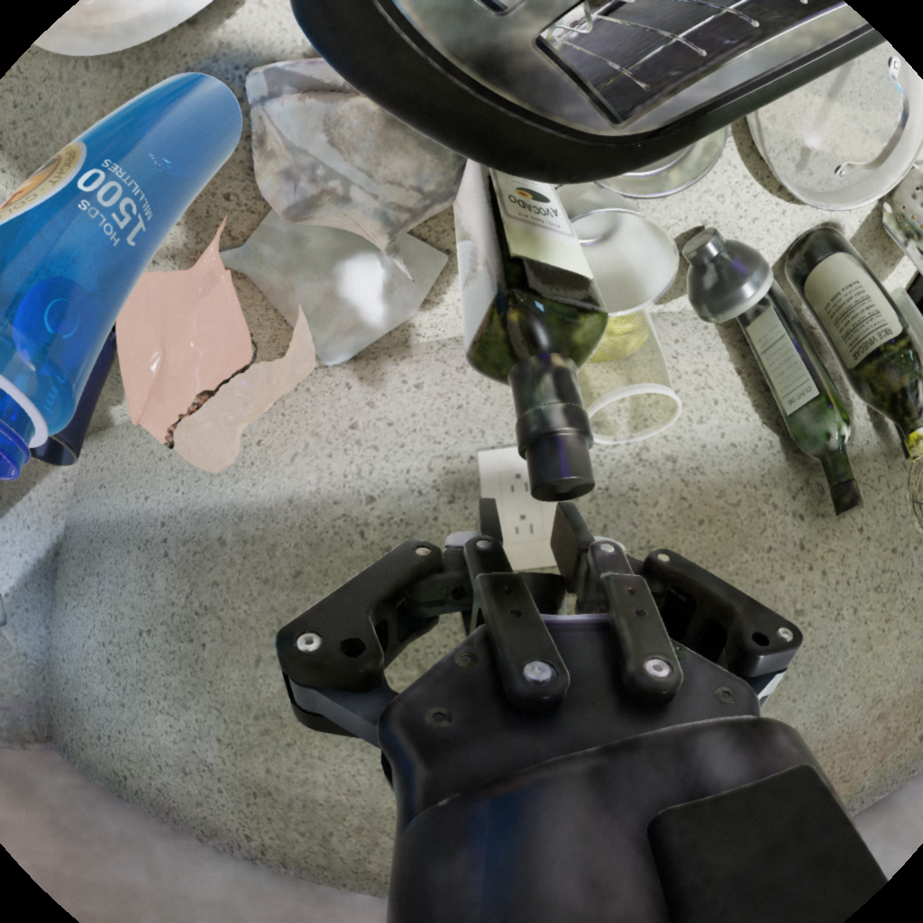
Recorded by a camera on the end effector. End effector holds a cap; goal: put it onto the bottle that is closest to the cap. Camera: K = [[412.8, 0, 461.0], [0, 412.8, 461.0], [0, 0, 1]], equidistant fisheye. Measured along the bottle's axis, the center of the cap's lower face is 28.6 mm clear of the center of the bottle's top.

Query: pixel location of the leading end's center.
(527,577)
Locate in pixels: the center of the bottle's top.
(563,491)
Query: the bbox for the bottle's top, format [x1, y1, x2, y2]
[530, 478, 595, 502]
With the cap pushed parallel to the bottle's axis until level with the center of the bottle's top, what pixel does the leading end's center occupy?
(519,507)
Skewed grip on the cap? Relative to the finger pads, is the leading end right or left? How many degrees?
Can't tell exactly from this view: probably between 18° left and 11° right. A closer look or another angle would help.
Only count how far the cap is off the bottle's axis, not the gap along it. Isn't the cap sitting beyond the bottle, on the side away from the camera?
Yes
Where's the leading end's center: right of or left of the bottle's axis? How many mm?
left, 17.6 mm
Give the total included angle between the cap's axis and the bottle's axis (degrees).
7°
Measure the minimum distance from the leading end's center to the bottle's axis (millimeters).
21.2 mm
